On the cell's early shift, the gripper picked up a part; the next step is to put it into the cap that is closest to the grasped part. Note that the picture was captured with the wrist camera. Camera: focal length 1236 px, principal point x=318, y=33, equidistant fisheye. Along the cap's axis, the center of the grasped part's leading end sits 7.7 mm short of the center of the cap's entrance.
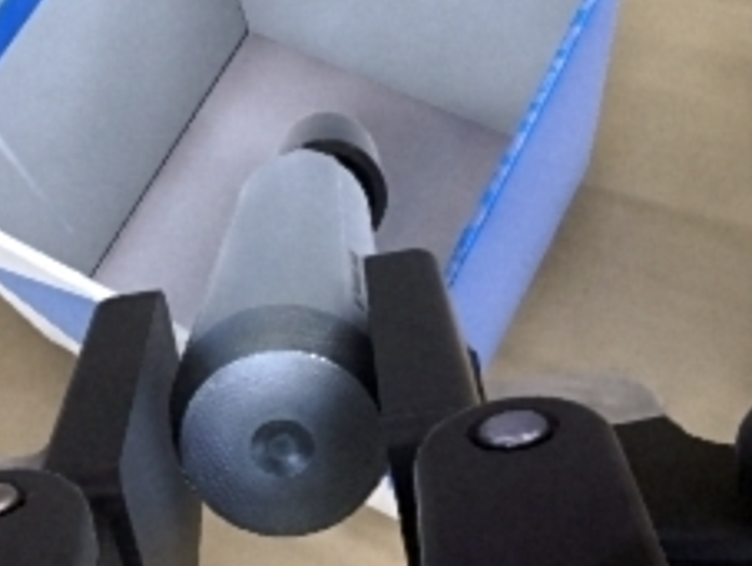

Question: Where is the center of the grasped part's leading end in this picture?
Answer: x=305, y=192

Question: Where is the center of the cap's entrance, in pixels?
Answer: x=327, y=199

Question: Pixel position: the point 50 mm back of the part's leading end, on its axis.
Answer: x=299, y=262

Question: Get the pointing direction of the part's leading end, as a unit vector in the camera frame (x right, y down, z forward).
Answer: [0.01, -0.06, 1.00]

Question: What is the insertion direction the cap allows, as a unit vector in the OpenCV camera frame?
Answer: [0.00, -0.12, 0.99]

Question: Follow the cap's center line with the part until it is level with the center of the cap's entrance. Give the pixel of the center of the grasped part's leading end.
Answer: x=306, y=182

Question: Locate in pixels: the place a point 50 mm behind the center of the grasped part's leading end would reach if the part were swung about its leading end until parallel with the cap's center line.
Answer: x=301, y=282

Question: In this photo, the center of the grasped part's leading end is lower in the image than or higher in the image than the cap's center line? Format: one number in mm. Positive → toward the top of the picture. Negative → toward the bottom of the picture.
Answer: 3.2

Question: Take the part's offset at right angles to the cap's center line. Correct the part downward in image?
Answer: Yes

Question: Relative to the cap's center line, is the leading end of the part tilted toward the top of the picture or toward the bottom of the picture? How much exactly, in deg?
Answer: Down, 3 degrees

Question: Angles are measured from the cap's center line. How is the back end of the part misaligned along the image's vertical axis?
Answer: Tilted up

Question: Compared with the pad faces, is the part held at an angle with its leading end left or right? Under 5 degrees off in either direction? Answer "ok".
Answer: ok

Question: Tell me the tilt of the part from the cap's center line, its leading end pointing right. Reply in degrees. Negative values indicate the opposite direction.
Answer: 0

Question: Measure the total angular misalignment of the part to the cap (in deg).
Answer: 3 degrees
